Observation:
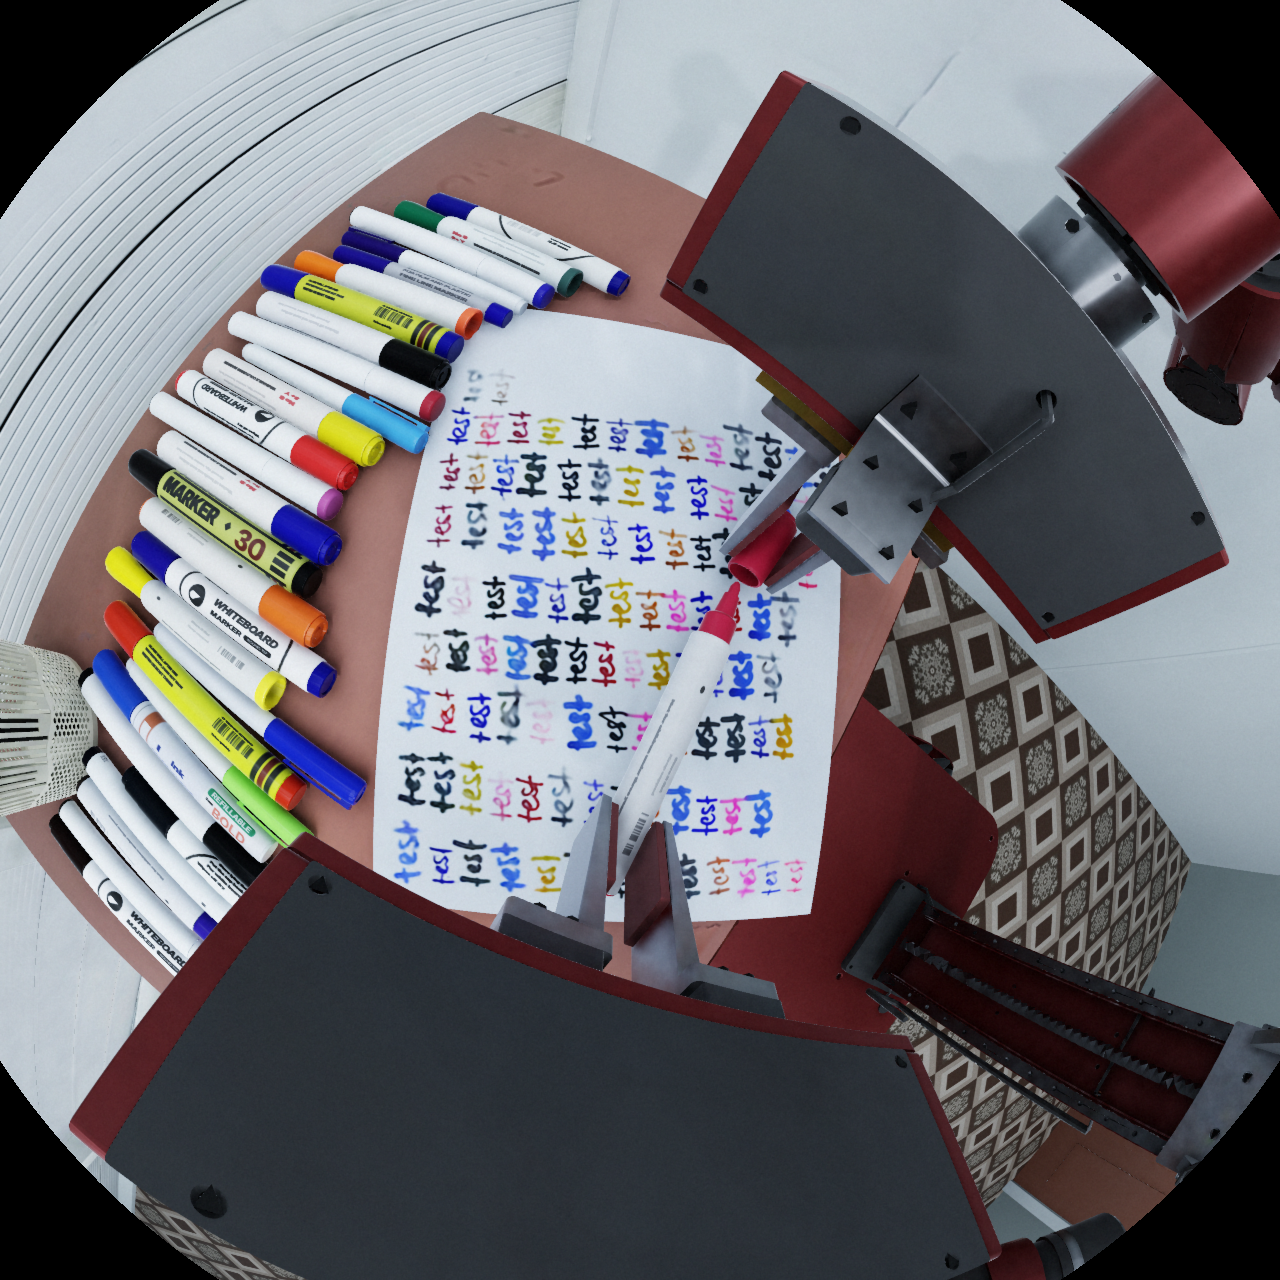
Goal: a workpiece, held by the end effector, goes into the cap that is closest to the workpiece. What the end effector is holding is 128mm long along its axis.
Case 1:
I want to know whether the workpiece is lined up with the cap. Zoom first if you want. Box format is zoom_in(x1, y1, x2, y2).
zoom_in(660, 540, 790, 670)
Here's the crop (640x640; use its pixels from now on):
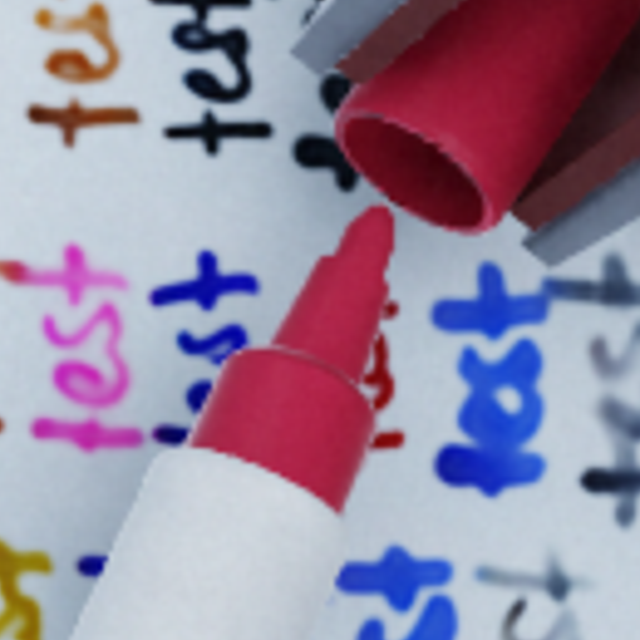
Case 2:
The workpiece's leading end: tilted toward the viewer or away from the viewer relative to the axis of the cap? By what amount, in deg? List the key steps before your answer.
If it were straight, the workpiece would be seen about 67° from end-on
It's seen about 67° from end-on
Its tail end leans 67 - 67 = 0°
Answer: 0 deg
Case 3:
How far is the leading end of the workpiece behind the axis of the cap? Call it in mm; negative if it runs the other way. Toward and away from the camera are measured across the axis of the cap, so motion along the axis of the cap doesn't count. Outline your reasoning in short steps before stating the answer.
Leading end at (385, 203), cap at (413, 173)
Gap along the axis ≈ 5.7 mm
Pushed straight in, it lands at (422, 150)
Its miss has a component of 23.7 px toward the viewer
Scale that way ≈ 4.89 px/mm
Offset = 23.7 / 4.89 = 4.8 mm
Answer: -4.8
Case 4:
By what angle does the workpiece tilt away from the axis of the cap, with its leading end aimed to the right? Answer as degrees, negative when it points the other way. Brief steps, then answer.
Leading end at (385, 203)
30 mm back along its center line: (239, 533)
If it were straight, that would be at (176, 498)
The difference has a component of 71.1 px to the right
At about 13.0 px/mm, that's 71.1 / 13.0 = 5.5 mm
Its tail end leans asin(5.5 / 30) = 11° that way, so its leading end points to the left
Answer: -11
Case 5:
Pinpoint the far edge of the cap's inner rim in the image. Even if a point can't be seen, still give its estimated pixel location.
(394, 200)
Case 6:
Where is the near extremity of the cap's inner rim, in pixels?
(433, 145)
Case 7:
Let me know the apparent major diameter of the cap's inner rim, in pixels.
169
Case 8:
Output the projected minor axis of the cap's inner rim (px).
67
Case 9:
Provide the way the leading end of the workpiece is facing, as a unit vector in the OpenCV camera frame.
[0.43, -0.88, 0.22]
